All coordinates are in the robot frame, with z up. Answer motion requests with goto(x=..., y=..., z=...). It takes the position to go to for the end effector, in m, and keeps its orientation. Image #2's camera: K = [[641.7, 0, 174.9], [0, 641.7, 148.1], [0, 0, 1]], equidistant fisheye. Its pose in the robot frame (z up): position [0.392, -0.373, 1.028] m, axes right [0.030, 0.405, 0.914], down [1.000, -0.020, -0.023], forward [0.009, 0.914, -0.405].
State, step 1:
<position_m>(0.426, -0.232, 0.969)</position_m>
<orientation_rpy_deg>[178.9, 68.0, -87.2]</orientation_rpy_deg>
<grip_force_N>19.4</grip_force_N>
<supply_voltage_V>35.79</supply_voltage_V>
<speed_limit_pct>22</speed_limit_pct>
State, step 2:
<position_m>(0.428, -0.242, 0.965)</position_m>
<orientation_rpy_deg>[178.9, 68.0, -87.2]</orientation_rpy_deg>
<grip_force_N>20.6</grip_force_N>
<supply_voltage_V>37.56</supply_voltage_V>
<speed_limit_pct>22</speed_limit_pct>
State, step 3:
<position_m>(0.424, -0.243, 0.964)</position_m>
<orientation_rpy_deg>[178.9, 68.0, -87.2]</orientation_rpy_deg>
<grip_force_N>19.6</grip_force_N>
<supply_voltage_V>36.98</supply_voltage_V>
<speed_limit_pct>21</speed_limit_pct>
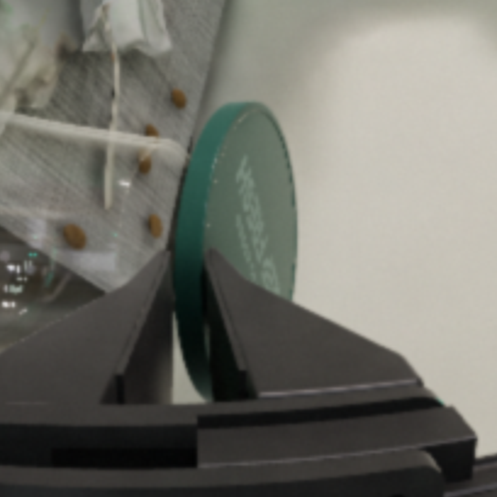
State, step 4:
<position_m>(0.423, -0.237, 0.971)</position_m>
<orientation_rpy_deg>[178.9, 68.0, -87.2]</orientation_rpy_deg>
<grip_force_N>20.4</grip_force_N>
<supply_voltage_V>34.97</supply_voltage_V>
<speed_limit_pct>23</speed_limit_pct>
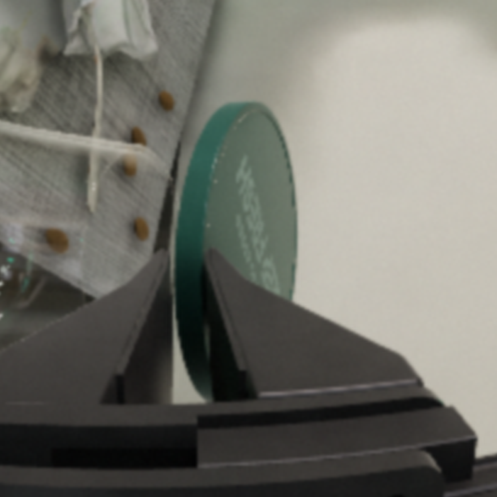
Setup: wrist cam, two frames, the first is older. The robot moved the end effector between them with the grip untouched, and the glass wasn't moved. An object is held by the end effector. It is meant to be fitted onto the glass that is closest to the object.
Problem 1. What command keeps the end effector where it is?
goto(x=0.423, y=-0.237, z=0.971)
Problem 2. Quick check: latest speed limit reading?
23%
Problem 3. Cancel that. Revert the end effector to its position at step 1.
goto(x=0.426, y=-0.232, z=0.969)
